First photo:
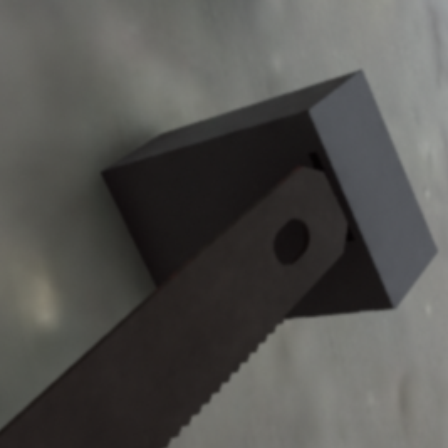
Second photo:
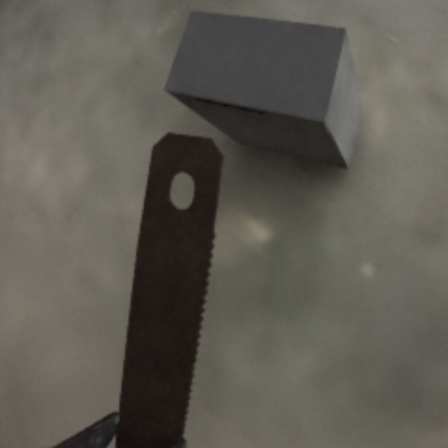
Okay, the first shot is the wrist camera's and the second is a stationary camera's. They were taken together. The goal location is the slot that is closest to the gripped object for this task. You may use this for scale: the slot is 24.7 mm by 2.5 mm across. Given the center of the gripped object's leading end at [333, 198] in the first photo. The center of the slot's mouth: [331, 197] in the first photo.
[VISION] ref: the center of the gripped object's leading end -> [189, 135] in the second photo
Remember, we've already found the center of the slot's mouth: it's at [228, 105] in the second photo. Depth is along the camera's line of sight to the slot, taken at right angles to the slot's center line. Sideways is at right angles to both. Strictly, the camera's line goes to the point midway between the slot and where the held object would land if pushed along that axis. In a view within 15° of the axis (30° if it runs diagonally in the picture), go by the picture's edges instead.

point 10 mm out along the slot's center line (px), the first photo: [312, 215]
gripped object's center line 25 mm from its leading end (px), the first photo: [266, 263]
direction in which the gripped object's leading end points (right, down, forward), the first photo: [0.63, -0.51, 0.58]
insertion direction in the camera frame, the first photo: [0.54, -0.39, 0.74]
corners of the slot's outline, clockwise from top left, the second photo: [193, 97], [262, 111], [264, 114], [196, 100]
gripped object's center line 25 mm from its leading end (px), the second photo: [178, 216]
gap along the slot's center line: 14 mm
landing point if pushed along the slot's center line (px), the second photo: [203, 92]
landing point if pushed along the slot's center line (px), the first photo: [359, 172]
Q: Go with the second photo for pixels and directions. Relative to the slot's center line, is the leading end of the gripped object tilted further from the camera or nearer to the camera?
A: nearer
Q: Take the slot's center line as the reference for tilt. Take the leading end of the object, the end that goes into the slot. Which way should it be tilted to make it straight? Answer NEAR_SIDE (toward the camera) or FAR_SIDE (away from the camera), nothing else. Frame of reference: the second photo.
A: FAR_SIDE
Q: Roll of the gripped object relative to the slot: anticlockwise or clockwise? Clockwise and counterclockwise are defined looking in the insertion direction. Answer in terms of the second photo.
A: clockwise
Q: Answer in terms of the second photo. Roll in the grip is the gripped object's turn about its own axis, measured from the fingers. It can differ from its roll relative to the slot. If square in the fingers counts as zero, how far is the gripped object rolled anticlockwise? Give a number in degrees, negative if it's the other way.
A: -2.7
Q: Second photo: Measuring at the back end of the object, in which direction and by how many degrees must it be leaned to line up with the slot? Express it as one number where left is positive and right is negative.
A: +10.2°
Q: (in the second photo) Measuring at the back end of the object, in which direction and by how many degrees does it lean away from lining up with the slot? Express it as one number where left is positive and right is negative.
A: -10.2°
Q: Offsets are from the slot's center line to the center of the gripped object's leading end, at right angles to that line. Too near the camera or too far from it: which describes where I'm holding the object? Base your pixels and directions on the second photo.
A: Too near the camera.
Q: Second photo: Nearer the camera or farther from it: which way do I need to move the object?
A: Farther from it.
